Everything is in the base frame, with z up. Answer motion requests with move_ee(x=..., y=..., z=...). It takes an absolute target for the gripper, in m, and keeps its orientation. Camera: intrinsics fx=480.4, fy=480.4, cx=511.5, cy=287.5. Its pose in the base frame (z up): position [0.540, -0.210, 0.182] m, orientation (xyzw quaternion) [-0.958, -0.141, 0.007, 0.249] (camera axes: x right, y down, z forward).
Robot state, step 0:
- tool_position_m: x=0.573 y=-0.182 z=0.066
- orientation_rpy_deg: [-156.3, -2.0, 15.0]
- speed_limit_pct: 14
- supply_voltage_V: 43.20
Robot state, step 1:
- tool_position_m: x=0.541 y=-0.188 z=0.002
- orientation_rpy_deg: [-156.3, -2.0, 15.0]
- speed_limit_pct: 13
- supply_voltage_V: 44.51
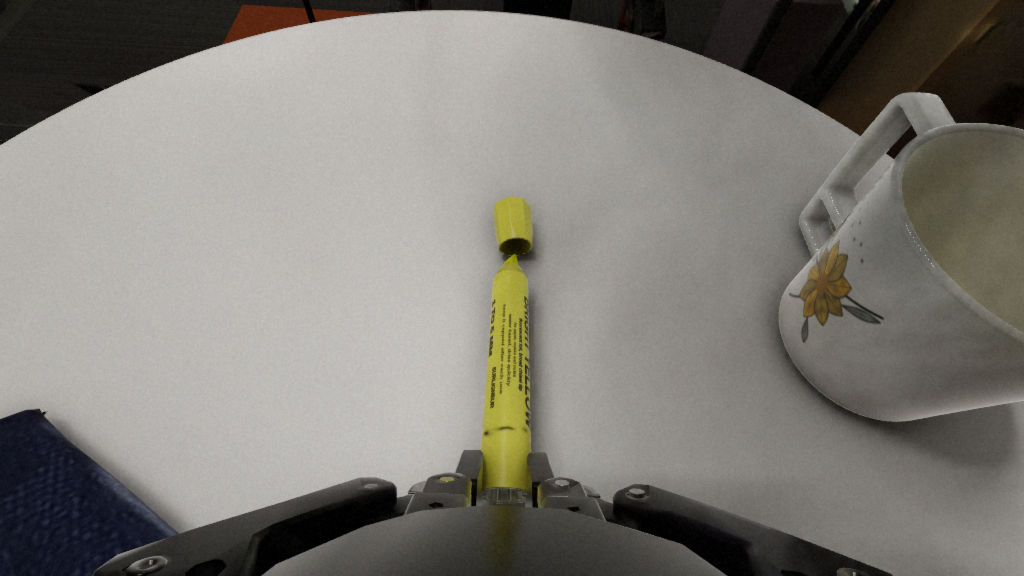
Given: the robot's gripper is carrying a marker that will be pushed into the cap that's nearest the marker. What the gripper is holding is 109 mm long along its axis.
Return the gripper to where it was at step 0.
move_ee(x=0.573, y=-0.182, z=0.066)
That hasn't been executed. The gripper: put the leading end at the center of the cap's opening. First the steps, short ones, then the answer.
Now at x=0.541 y=-0.188 z=0.002
Move by x=0.000 y=0.005 z=0.000
x: 0.541 + 0.000 = 0.541
y: -0.188 + 0.005 = -0.183
z: 0.002 + 0.000 = 0.002
Final answer: move_ee(x=0.541, y=-0.183, z=0.002)
